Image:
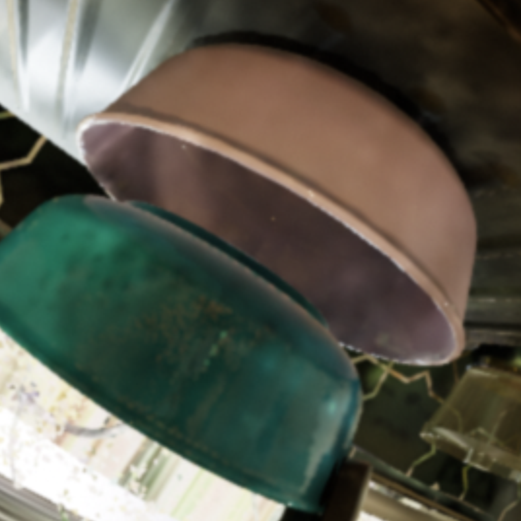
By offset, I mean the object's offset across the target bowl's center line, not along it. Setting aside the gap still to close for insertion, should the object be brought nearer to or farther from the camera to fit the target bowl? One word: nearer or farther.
nearer
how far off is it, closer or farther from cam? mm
farther, 7.6 mm
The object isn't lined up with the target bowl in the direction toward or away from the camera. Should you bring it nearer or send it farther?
Nearer
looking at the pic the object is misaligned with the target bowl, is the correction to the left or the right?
to the right
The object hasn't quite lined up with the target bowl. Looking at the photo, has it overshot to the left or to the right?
It has overshot to the left.
